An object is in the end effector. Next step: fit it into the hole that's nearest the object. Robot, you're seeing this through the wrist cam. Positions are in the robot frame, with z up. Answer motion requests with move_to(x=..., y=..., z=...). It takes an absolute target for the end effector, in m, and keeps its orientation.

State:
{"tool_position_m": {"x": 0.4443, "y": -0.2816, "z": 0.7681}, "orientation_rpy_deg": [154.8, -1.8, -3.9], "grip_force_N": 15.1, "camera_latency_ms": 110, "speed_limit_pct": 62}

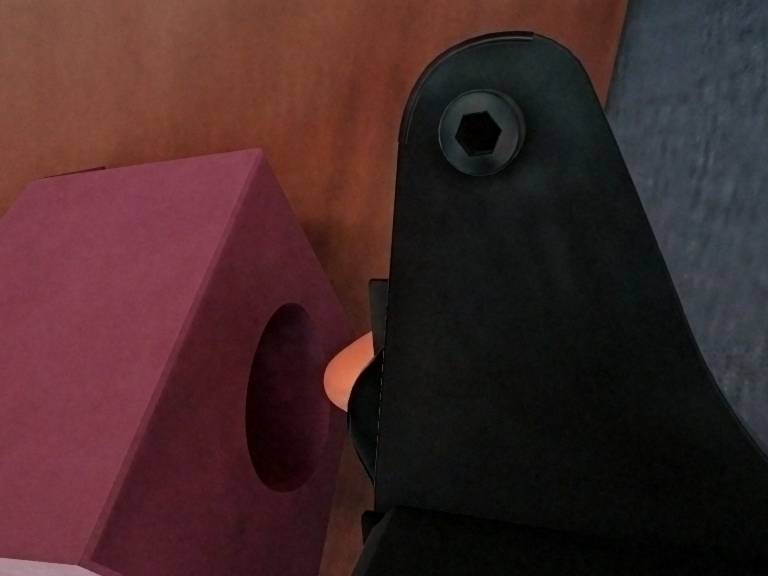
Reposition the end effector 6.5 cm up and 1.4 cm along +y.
move_to(x=0.4443, y=-0.2676, z=0.8331)
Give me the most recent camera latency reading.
110 ms
